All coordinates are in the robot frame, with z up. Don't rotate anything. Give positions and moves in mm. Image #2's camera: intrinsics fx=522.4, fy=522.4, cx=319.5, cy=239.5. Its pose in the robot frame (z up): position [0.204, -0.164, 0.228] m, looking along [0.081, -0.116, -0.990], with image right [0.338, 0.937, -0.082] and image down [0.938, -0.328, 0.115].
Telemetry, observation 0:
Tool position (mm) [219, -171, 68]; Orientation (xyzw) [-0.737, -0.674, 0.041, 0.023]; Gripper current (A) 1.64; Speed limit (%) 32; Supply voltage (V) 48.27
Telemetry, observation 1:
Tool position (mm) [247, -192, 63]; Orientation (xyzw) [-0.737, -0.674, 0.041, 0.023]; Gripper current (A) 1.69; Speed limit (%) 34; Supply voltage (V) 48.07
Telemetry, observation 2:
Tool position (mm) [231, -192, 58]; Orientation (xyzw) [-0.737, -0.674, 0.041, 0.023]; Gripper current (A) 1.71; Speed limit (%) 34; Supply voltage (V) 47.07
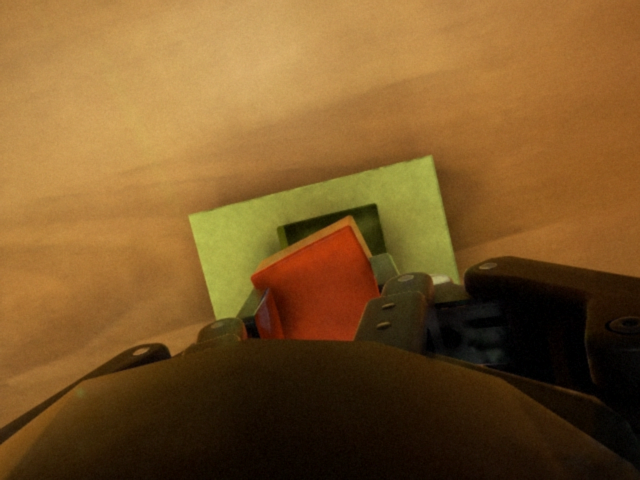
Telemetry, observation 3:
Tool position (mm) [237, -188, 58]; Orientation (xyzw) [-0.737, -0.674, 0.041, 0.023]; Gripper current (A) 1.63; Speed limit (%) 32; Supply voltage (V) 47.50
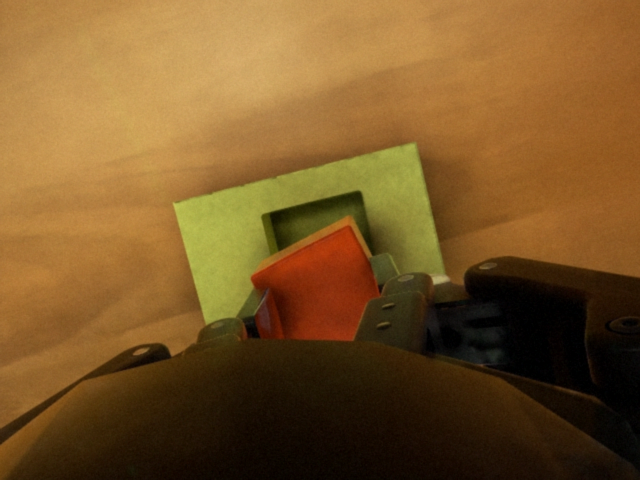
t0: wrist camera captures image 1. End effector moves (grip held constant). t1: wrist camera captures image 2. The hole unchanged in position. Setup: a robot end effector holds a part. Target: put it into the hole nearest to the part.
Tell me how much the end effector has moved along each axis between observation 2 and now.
[6, 4, 0]
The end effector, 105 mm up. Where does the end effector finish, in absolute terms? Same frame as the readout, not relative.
[237, -188, 163]
